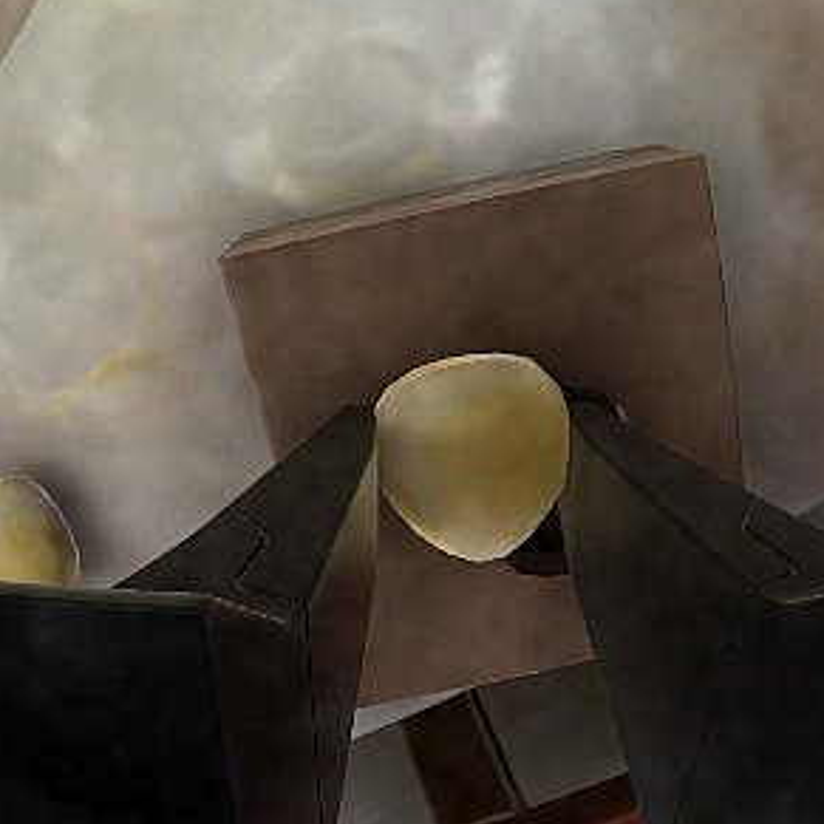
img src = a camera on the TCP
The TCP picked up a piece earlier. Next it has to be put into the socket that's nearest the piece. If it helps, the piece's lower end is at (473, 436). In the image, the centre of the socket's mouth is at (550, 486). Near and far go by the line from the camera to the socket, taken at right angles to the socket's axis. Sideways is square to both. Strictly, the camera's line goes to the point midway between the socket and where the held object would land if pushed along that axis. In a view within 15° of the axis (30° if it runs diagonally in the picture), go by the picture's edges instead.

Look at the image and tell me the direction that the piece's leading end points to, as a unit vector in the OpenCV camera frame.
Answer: [-0.03, -0.44, 0.90]
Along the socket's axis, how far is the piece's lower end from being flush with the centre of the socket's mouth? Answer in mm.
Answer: 7 mm
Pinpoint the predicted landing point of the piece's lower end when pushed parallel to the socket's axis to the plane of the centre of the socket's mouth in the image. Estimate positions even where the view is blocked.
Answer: (468, 417)
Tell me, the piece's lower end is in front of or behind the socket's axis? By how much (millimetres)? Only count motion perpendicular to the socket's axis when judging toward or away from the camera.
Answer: 14 mm in front
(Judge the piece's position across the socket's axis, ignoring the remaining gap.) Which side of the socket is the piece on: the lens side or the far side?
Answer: the lens side
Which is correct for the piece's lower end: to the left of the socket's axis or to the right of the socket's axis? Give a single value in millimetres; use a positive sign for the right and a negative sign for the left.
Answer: -7
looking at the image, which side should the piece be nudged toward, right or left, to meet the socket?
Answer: right
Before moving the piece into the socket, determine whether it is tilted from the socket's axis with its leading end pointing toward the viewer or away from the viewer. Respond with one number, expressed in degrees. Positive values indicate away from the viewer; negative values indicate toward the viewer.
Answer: -11
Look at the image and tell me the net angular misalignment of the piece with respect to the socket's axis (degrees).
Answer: 12
